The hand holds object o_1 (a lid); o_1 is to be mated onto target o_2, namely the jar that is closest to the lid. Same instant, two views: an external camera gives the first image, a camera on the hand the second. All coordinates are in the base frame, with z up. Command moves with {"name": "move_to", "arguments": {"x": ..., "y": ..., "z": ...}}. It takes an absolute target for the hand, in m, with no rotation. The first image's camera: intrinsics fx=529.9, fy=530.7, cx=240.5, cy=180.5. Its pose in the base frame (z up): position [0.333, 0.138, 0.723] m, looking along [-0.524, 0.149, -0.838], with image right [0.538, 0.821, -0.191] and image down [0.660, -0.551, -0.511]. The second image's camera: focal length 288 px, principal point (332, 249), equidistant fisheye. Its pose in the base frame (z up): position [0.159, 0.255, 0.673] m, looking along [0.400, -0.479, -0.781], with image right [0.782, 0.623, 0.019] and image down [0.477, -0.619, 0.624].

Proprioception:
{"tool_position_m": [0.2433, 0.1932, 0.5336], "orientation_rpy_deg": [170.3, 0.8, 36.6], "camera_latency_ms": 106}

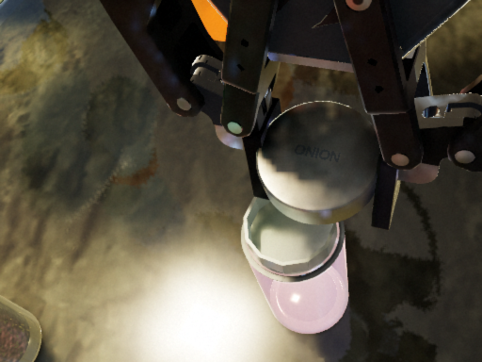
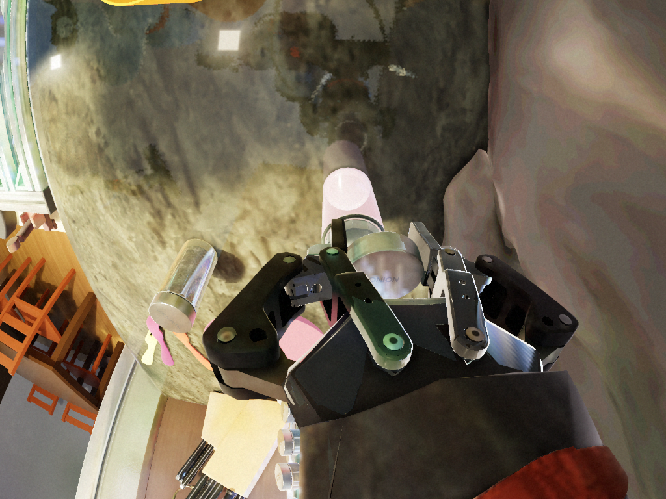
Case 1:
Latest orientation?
[170.3, 0.8, 36.6]
